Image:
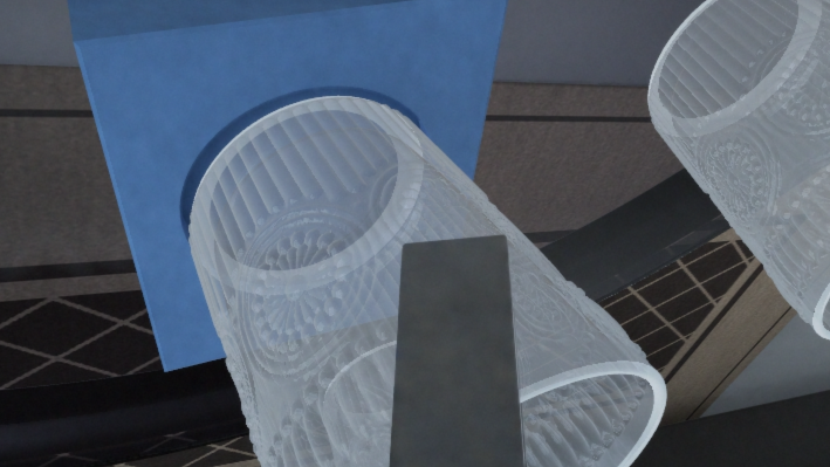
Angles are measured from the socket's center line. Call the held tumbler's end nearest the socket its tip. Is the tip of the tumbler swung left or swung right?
It's swung left.
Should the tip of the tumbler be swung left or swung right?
It should be swung right.
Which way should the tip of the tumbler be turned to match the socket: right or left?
Right
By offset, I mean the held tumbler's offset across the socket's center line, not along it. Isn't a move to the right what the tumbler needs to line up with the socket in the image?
Yes
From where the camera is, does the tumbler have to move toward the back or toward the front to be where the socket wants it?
back
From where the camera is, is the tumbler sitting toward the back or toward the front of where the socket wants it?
front
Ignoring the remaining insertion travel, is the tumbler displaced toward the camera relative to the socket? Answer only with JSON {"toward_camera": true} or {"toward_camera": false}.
{"toward_camera": true}
